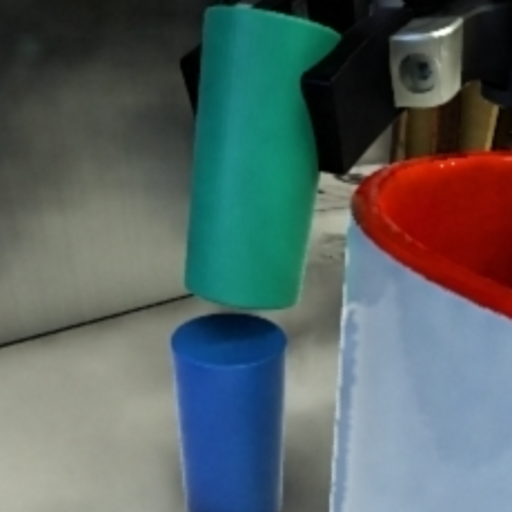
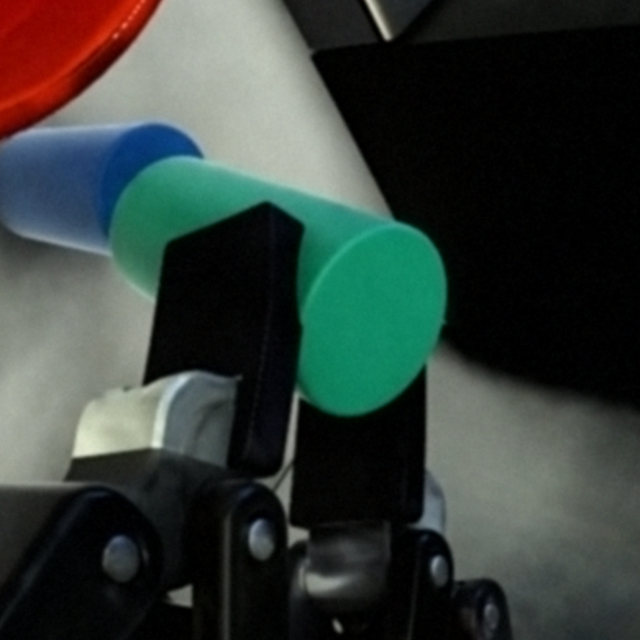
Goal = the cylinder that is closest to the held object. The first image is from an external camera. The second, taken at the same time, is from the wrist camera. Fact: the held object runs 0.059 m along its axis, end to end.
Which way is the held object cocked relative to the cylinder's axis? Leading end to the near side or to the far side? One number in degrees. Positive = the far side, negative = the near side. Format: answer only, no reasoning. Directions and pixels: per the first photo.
-8

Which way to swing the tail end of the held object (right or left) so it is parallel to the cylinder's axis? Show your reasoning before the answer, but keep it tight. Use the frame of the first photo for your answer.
Leading end at (242, 292)
50 mm back along its center line: (269, 71)
If it were straight, that would be at (241, 67)
The difference has a component of 29.8 px right
At about 4.72 px/mm, that's 29.8 / 4.72 = 6.3 mm
Its tail end leans asin(6.3 / 50) = 7° that way, so its leading end points left
=> left

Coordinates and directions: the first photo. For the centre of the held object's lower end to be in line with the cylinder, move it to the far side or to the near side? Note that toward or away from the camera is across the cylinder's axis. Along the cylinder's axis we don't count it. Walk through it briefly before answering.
The first photo: leading end at (242, 292), cylinder at (229, 336)
The second photo: leading end at (175, 227), cylinder at (158, 193)
Let g be the gap along the axis, d the offset away from the first photo's camera, and s the offset to the right in the first photo
s ≈ 3.4 mm
In the first photo it looks 11.2 mm out along the axis: 0.88 g + 0.47 d - 0.01 s = 11.2
In the second photo it looks 6.6 mm across the axis (down is positive): 0.96 d + 0.27 s = 6.6
Solving: g = 9.6 mm, d = 5.9 mm
=> near side
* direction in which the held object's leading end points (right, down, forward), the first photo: [-0.16, 0.90, 0.41]
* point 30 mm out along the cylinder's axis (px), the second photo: (251, 200)
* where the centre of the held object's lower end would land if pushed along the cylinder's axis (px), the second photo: (149, 224)
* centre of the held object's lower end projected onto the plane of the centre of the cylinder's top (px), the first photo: (242, 326)

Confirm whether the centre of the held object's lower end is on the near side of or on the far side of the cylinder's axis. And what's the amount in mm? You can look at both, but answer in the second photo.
near side, 1.4 mm
